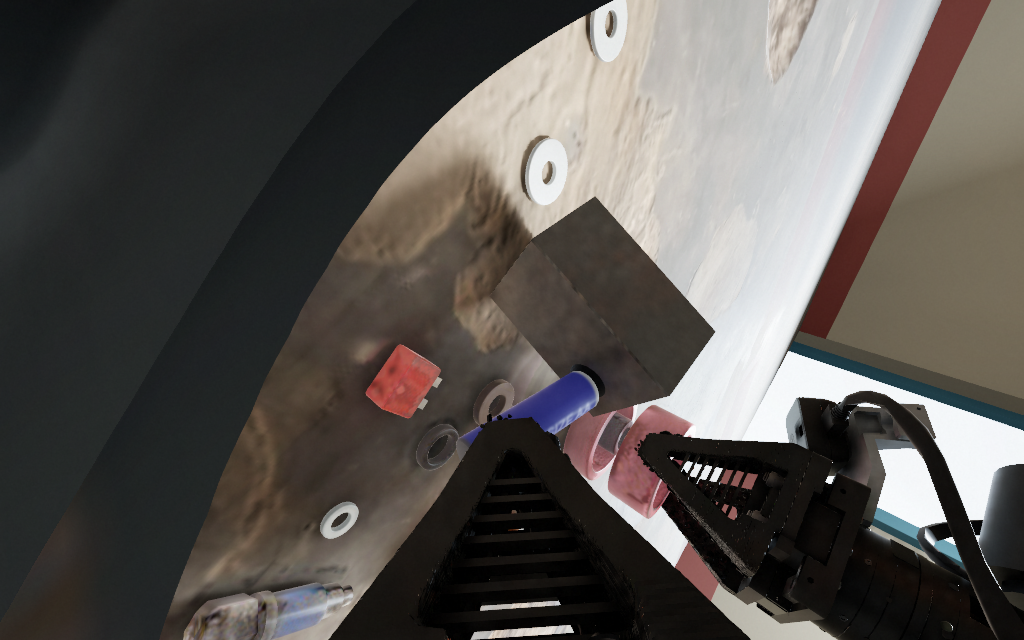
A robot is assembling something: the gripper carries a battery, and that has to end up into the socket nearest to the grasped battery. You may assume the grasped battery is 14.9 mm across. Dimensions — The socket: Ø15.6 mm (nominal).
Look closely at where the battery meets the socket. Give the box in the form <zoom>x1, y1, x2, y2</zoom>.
<zoom>530, 350, 640, 460</zoom>
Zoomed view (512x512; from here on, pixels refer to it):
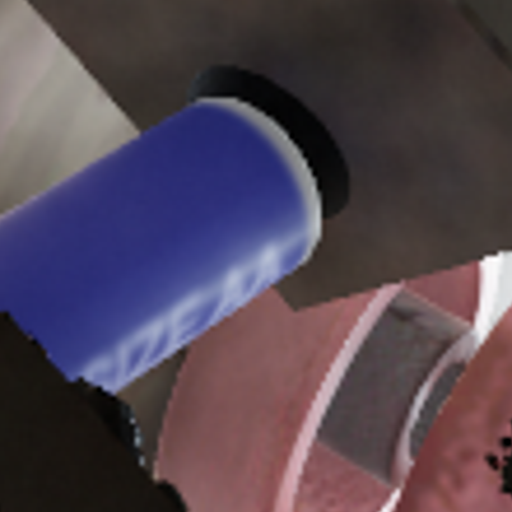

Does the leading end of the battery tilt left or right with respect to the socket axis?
right

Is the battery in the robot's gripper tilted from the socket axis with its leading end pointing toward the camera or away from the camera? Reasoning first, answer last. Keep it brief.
If it were straight, the battery would be seen about 58° from end-on
It's seen about 52° from end-on
Its tail end leans 58 - 52 = 6° toward the camera, so its leading end points away from the camera
So: away
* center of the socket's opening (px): [266, 143]
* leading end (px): [263, 172]
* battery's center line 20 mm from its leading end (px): [83, 286]
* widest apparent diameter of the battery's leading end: 175 px
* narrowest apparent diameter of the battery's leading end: 105 px
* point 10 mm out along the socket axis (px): [194, 223]
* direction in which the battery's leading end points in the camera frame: [0.77, -0.33, 0.55]
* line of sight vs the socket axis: 57°
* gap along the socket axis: 2.4 mm
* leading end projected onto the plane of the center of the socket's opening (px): [279, 153]
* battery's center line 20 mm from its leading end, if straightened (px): [110, 341]
